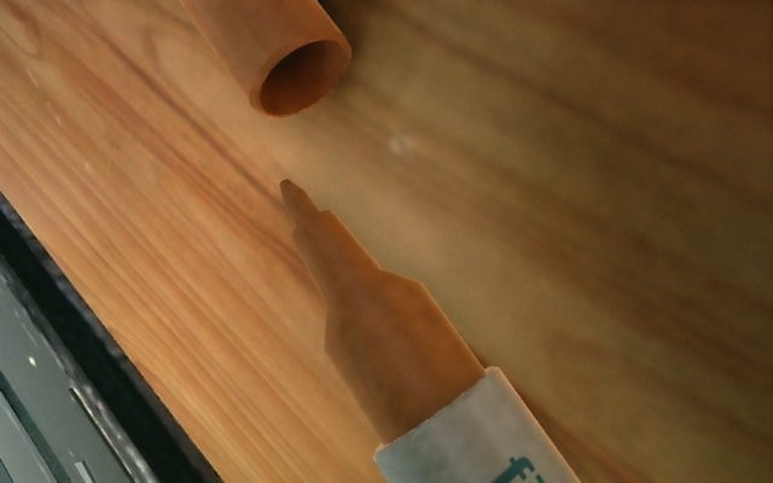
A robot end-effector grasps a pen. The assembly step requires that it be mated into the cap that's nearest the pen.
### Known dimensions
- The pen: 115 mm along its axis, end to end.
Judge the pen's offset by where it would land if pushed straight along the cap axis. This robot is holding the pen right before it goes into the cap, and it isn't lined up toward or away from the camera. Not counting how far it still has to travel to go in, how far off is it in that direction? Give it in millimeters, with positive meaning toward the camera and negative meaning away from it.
+6 mm
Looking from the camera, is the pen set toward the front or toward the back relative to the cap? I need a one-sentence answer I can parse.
It is set toward the front.
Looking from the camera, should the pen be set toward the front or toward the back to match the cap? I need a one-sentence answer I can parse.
It should be set toward the back.
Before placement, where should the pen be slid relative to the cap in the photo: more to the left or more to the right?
It should be slid more to the right.
